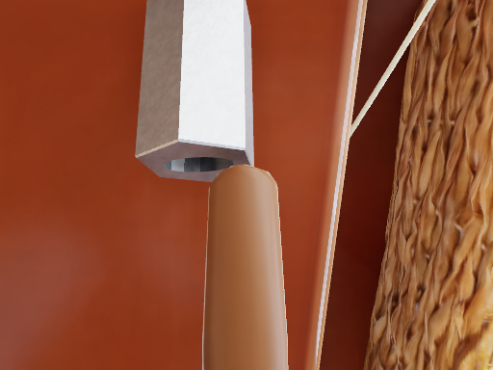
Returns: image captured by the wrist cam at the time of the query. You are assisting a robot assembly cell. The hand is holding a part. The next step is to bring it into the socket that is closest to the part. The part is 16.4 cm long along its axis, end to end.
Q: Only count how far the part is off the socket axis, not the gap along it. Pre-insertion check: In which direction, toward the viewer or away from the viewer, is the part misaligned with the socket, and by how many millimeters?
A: Toward the viewer, 7.7 mm
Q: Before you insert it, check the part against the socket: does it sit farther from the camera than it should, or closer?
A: Closer
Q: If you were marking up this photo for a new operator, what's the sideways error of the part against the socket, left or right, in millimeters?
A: Right, 11.3 mm
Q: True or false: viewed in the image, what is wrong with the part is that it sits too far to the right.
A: True
